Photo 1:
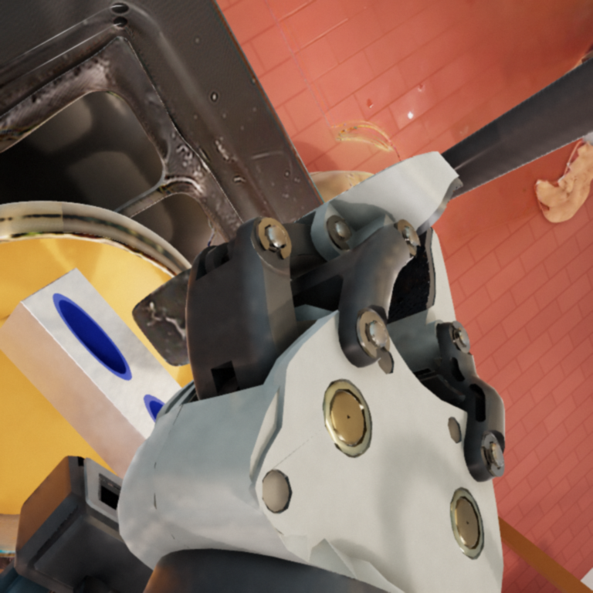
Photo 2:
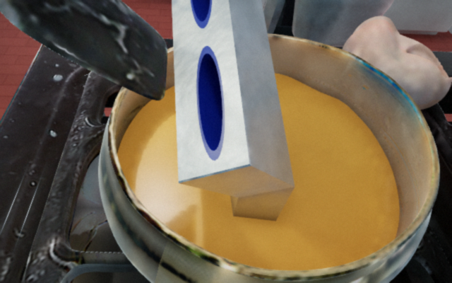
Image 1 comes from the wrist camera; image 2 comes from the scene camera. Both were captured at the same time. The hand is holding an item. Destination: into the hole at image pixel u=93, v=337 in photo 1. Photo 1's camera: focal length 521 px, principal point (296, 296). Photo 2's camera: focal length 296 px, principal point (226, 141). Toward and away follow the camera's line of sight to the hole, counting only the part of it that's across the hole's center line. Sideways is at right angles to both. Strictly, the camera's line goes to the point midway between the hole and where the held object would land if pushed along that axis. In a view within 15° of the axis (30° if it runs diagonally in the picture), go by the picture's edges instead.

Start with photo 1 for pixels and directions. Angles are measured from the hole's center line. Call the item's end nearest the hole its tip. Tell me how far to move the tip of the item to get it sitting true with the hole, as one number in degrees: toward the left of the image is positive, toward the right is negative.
-9°
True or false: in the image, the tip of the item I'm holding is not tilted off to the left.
False
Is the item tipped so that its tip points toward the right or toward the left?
Its tip points toward the left.
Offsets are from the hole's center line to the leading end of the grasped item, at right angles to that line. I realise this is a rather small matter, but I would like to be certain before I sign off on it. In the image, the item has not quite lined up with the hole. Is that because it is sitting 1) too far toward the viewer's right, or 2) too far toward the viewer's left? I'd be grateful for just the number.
1
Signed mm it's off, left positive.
-25 mm
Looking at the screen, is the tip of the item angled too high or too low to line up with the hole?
Too low
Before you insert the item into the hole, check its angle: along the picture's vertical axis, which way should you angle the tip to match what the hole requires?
Up
